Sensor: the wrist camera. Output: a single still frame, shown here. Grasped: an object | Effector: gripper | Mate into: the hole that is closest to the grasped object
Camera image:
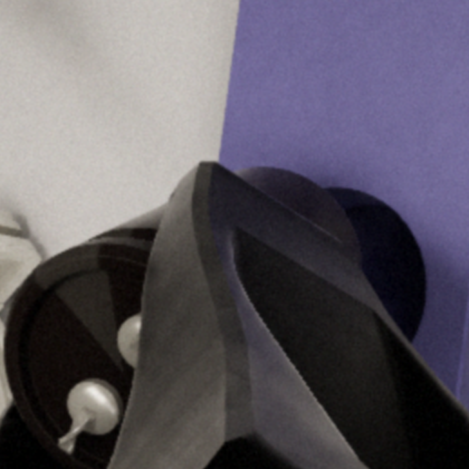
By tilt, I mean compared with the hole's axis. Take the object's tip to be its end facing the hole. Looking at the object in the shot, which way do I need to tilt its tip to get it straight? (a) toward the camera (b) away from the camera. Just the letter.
a

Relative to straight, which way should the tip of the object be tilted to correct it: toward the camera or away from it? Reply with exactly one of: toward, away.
toward

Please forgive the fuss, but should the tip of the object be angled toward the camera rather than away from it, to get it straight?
Yes

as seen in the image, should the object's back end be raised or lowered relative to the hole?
it should be raised.

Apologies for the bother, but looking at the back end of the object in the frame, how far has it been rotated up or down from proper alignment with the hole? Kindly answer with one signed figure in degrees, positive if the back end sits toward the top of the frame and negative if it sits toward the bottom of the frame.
-19°

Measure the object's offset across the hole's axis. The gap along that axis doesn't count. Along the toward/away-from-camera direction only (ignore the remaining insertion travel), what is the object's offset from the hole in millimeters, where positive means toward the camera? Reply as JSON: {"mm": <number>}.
{"mm": -5}

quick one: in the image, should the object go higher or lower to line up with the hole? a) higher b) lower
b

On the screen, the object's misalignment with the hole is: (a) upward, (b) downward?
(a) upward

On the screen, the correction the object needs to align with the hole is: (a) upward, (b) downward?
(b) downward
